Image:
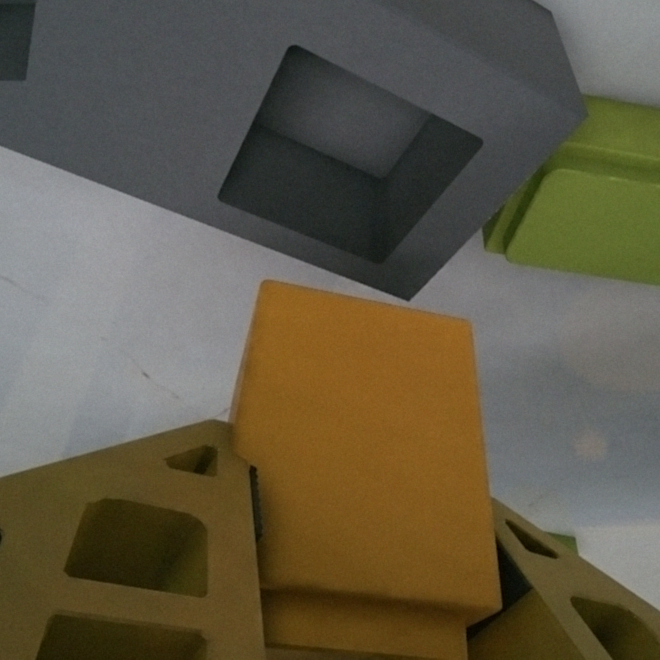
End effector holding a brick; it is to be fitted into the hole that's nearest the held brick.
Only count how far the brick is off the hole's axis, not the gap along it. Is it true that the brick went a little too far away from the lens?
Yes
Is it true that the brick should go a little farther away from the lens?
No
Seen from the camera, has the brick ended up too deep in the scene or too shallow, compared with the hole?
Too deep
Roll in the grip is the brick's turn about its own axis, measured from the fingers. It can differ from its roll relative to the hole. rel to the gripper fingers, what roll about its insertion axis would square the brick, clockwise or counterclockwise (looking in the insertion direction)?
clockwise
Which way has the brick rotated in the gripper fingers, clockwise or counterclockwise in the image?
Counterclockwise
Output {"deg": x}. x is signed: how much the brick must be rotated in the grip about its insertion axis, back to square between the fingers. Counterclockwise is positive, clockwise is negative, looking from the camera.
{"deg": -12.7}
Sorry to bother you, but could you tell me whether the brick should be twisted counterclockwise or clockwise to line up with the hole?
Clockwise
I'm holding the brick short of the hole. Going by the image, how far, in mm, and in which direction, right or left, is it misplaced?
2.5 mm, right
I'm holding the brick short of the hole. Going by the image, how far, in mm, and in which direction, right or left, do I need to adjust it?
2.5 mm, left
